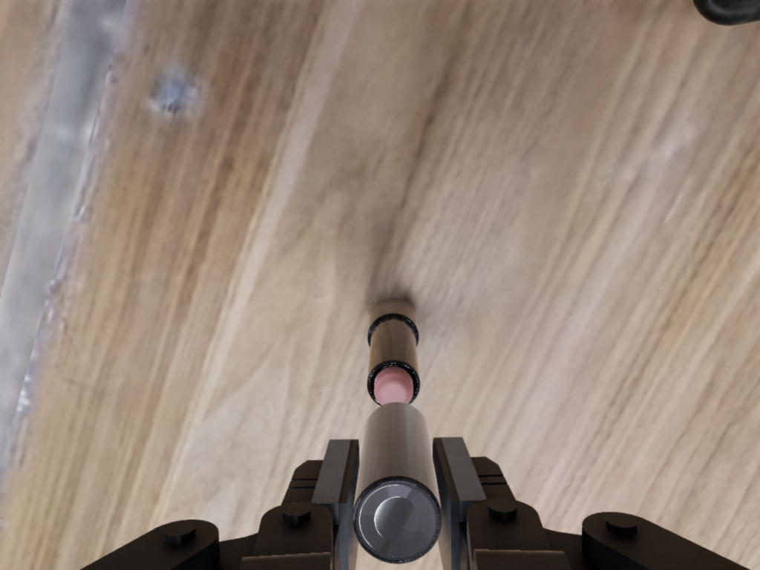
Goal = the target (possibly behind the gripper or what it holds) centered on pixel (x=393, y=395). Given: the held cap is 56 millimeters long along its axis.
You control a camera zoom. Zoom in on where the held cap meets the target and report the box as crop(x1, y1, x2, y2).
crop(300, 320, 480, 500)
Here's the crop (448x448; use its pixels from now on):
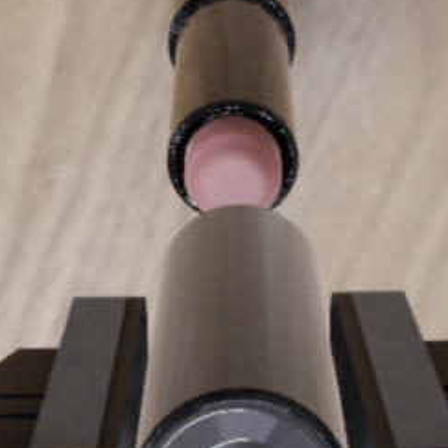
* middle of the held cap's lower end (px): (240, 283)
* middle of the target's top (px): (232, 187)
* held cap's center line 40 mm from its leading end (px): (241, 421)
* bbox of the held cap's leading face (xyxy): [160, 204, 321, 362]
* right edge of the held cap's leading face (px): (321, 283)
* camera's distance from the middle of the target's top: 19.0 cm
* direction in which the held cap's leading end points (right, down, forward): [0.02, -0.08, 1.00]
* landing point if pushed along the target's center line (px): (240, 262)

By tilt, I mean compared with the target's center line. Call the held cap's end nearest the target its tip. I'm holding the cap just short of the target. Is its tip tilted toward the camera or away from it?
Away from the camera.

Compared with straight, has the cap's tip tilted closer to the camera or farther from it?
Farther from the camera.

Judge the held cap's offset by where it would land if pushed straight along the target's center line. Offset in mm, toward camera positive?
-9.7 mm

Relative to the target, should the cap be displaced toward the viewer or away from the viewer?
Toward the viewer
